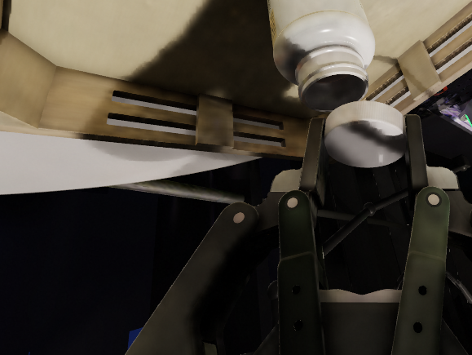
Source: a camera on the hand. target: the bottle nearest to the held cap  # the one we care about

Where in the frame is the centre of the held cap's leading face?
[366, 127]

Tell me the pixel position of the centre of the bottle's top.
[335, 93]

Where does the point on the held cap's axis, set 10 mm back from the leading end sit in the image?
[365, 144]

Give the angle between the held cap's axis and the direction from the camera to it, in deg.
53

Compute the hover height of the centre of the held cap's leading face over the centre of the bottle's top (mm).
20.6

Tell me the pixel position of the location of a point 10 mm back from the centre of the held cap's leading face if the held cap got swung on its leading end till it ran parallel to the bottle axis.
[371, 145]

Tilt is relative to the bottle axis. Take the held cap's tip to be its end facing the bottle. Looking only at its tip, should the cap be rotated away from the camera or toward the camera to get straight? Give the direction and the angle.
Toward the camera, 11°

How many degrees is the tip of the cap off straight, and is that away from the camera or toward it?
11°, away from the camera

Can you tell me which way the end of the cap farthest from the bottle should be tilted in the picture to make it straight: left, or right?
Right

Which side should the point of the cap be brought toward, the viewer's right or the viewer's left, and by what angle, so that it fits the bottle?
The viewer's left, 14°

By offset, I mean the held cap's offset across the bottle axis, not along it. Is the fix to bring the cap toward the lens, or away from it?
Toward the lens, 5.6 mm.

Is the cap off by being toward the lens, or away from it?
Away from the lens, 5.6 mm.

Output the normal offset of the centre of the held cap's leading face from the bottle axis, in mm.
11.8
